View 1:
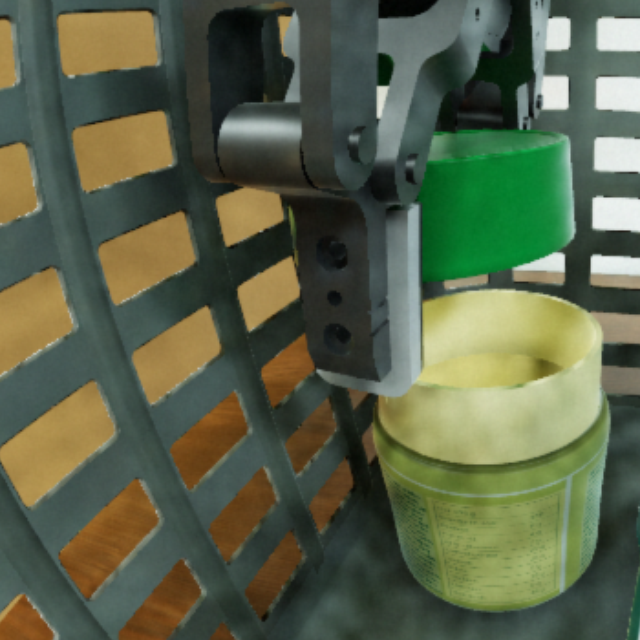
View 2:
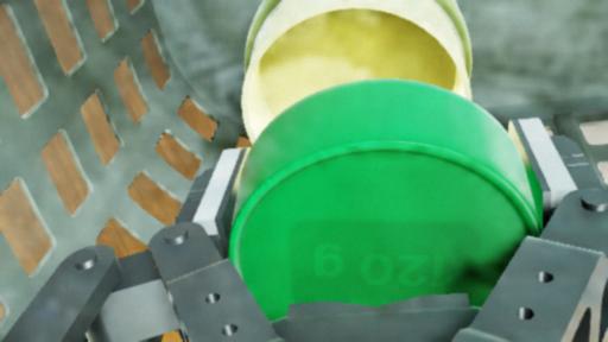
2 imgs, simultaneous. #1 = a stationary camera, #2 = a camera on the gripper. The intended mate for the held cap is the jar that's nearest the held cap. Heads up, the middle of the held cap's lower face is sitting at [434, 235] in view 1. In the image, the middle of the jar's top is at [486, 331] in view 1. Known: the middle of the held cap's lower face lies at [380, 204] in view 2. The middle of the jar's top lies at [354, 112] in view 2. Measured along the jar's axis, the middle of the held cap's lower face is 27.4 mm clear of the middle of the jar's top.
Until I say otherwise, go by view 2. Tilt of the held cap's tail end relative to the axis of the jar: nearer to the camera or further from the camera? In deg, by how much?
2° further
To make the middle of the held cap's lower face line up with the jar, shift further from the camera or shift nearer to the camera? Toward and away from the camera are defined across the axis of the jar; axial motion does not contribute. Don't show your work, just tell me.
Nearer
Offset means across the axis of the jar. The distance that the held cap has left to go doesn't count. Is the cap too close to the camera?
No.
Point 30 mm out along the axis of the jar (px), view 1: [481, 221]
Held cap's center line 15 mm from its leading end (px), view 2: [381, 246]
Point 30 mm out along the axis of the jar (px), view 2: [352, 176]
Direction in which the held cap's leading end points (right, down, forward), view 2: [0.07, -0.59, 0.80]
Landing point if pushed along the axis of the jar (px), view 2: [378, 143]
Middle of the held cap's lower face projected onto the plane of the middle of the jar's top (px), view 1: [441, 336]
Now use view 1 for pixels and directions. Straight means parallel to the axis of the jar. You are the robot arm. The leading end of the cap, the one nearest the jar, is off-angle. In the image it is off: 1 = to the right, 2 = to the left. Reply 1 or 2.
1
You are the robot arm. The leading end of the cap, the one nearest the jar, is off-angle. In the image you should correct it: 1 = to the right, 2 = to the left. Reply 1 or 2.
2
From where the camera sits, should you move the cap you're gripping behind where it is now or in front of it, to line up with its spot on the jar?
Behind
